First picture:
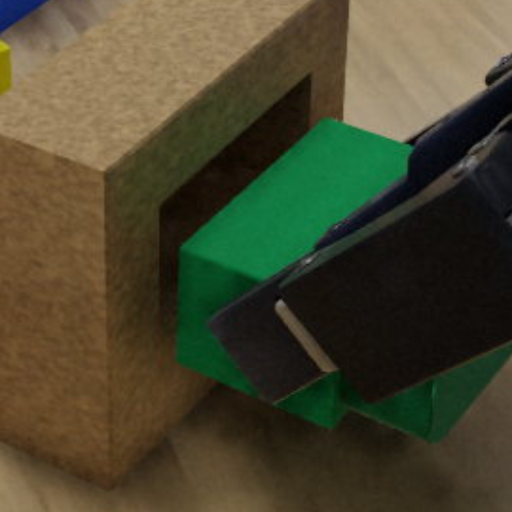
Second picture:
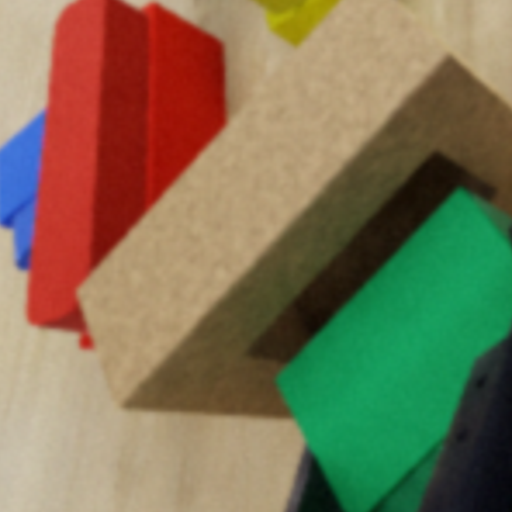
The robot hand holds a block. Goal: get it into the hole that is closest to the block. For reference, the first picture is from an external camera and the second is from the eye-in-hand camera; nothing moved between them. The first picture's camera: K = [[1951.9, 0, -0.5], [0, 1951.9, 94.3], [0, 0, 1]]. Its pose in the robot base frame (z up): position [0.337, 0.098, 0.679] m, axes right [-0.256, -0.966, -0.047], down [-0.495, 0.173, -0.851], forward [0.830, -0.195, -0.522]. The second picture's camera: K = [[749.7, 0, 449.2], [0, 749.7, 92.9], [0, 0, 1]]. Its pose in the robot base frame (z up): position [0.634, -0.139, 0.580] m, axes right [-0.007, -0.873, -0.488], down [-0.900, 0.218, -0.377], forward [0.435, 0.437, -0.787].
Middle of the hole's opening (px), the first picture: [238, 196]
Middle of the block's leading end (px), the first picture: [253, 236]
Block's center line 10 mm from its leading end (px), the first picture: [292, 251]
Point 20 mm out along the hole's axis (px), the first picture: [317, 224]
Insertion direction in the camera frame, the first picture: [-0.80, -0.28, 0.53]
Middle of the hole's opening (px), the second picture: [377, 268]
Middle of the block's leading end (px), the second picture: [400, 295]
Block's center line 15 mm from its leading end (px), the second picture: [433, 342]
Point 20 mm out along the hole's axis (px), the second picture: [421, 331]
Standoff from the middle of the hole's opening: 5.2 mm
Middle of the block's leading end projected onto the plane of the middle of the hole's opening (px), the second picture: [390, 279]
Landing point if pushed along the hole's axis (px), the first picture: [233, 228]

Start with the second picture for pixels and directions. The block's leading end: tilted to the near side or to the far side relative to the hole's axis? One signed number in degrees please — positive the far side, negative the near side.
-1

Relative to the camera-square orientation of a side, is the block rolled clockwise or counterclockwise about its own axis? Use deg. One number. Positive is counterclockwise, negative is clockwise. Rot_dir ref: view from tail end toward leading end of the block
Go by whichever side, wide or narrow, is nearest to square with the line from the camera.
19

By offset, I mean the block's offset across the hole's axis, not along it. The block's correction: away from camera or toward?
Toward the camera.

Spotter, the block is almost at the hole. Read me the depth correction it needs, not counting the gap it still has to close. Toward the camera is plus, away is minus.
+7.9 mm

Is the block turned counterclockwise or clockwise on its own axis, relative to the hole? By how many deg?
1 deg clockwise

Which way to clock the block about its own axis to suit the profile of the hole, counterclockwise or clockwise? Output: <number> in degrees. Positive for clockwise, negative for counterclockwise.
-1

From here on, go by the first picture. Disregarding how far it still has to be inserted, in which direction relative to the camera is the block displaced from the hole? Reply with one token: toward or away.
away

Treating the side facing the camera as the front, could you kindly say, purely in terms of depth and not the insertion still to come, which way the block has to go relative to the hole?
Toward the front

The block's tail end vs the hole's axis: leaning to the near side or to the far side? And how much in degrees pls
0 deg
